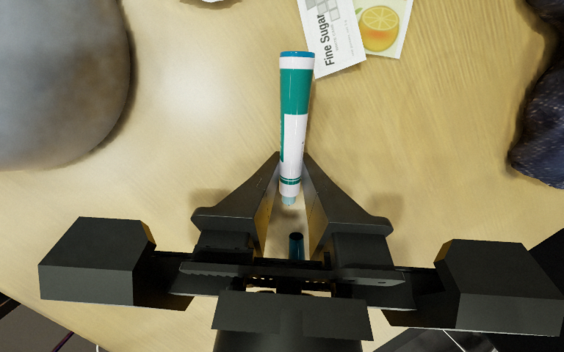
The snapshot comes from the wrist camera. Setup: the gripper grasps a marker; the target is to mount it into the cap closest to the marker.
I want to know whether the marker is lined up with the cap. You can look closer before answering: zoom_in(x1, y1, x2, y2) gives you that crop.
zoom_in(230, 170, 330, 270)
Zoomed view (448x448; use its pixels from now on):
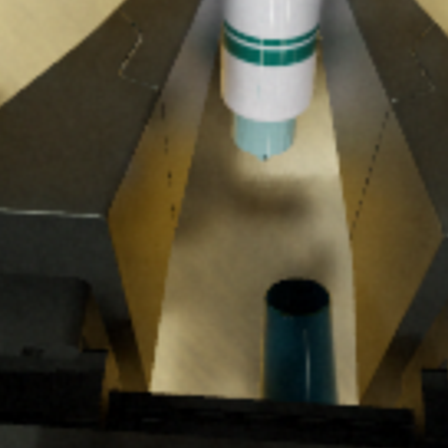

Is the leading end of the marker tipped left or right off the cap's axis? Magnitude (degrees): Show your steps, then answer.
Leading end at (262, 158)
30 mm back along its center line: (270, 27)
If it were straight, that would be at (257, 10)
The difference has a component of 12.6 px right
At about 5.55 px/mm, that's 12.6 / 5.55 = 2.3 mm
Its back end leans asin(2.3 / 30) = 4° that way, so its leading end points left
Answer: left, 4°

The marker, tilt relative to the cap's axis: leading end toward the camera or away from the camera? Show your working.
If it were straight, the marker would be seen about 64° from end-on
It's seen about 50° from end-on
Its back end leans 64 - 50 = 14° toward the camera, so its leading end points away from the camera
Answer: away

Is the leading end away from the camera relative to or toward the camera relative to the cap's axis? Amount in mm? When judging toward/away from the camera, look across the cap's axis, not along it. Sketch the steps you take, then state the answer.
Leading end at (262, 158), cap at (297, 296)
Gap along the axis ≈ 30.0 mm
Pushed straight in, it lands at (266, 291)
Its miss has a component of 5.1 px away from the camera
Scale that way ≈ 2.96 px/mm
Offset = 5.1 / 2.96 = 1.7 mm
Answer: away, 1.7 mm

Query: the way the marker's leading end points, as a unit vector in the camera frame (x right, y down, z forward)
[-0.03, 0.86, 0.52]

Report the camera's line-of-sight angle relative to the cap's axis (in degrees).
55°

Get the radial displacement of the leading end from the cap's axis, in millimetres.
6.5 mm
